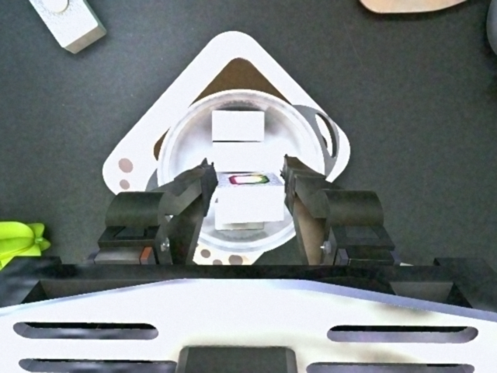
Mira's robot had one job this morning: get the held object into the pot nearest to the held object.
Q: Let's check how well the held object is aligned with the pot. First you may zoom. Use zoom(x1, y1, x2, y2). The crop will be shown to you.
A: zoom(100, 63, 410, 373)
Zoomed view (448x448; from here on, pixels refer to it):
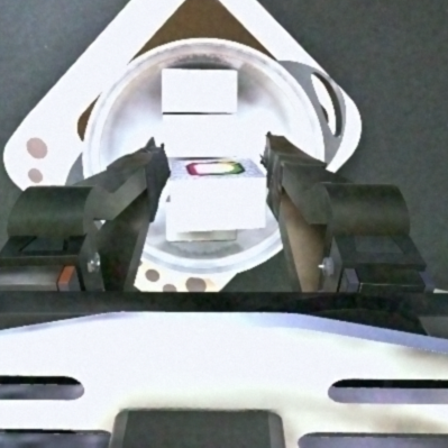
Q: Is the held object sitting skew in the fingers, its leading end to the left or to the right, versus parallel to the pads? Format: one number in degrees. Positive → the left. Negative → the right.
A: +6
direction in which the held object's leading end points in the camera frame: [-0.09, -0.24, 0.97]
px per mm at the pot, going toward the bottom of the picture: 2.1
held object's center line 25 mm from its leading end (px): (217, 196)
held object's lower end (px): (212, 181)
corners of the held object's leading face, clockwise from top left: (172, 160), (251, 158), (250, 201), (173, 204)
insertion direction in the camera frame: [-0.07, -0.16, 0.99]
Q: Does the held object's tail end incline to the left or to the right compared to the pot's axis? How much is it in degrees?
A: 1 degree right
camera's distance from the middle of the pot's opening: 20.9 cm
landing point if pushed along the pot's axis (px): (211, 179)
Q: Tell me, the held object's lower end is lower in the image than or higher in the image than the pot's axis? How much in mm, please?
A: 8 mm lower
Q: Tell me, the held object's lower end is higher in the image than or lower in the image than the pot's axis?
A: lower
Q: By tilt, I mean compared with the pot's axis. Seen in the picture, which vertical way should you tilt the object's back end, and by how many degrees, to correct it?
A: Up, 5°
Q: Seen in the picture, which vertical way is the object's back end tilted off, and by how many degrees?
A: Down, 5°
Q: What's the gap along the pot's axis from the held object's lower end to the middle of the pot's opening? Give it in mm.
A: Can't tell exactly from nearly end-on: about 0 to 16 mm. A look from the side would settle it.
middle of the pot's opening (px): (205, 162)
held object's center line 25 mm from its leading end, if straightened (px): (216, 191)
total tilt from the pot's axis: 5 degrees
